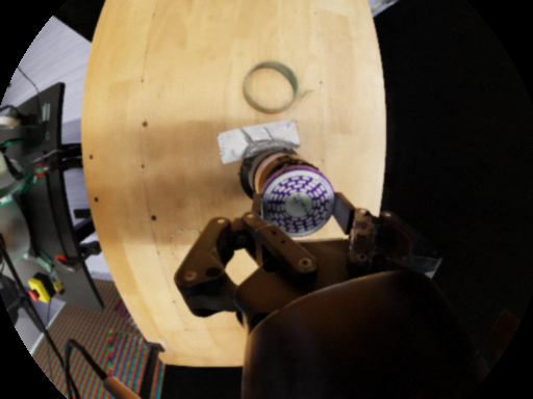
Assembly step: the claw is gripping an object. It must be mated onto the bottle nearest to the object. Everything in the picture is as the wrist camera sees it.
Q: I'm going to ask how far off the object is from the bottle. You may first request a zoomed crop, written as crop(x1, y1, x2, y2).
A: crop(220, 130, 340, 250)
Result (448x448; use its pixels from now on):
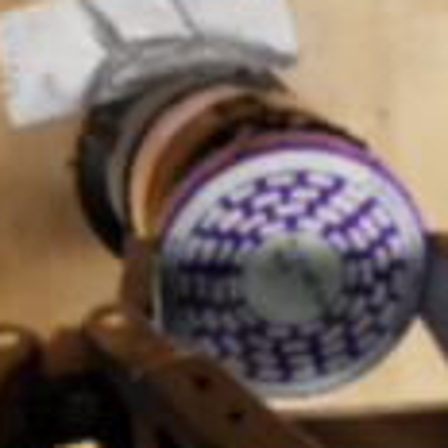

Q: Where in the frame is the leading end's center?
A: [288, 267]

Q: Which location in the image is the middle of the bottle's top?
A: [299, 238]

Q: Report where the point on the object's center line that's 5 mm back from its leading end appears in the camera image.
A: [291, 276]

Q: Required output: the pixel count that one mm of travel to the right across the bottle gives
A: 3.6

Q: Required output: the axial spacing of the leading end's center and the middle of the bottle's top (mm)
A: 13.2 mm

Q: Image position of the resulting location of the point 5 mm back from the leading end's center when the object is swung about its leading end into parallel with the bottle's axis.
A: [294, 272]

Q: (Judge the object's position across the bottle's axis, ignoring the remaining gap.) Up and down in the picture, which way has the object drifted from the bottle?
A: Down

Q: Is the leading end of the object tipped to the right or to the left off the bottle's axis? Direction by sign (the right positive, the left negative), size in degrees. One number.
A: 8

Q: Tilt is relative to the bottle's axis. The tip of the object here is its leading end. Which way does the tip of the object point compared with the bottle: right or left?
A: Right

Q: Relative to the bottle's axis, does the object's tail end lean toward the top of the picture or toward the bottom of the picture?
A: down
